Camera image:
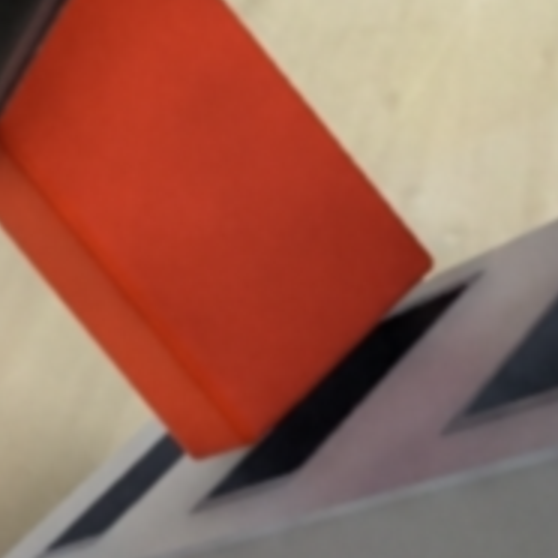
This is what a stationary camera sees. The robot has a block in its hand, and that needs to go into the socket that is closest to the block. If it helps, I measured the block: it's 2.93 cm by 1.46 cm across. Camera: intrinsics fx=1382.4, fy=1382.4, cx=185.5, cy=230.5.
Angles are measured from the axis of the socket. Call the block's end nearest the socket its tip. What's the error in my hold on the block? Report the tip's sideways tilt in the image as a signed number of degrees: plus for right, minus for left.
2°

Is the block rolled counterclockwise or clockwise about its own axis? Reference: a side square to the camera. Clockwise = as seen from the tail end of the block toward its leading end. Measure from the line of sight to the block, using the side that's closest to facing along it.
Counterclockwise

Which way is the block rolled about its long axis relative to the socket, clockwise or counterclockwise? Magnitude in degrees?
8° clockwise

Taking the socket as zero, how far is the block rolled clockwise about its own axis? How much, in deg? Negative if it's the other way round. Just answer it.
8
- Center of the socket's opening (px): (339, 389)
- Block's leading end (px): (318, 364)
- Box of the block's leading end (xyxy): [193, 262, 441, 466]
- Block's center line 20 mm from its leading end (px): (194, 212)
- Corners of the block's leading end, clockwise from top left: (193, 466), (370, 294), (441, 262), (254, 449)
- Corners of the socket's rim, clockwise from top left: (373, 324), (472, 281), (296, 471), (202, 501)
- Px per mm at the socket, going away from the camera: 2.1
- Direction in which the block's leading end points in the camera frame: [0.63, 0.77, 0.04]
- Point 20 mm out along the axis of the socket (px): (220, 234)
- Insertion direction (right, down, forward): [0.61, 0.79, 0.06]
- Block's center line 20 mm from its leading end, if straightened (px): (198, 208)
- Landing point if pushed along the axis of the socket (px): (338, 390)
